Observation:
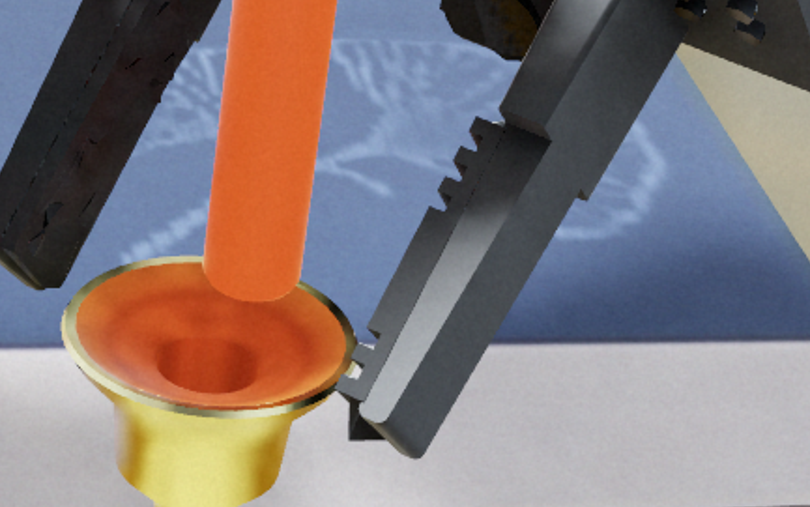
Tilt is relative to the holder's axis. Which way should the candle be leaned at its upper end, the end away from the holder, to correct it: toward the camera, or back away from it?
Back away from it
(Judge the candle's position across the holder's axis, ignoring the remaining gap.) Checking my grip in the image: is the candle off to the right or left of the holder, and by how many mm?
Right, 3.8 mm
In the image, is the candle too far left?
No
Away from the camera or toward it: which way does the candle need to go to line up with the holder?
toward
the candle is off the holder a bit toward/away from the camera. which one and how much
away, 3.0 mm
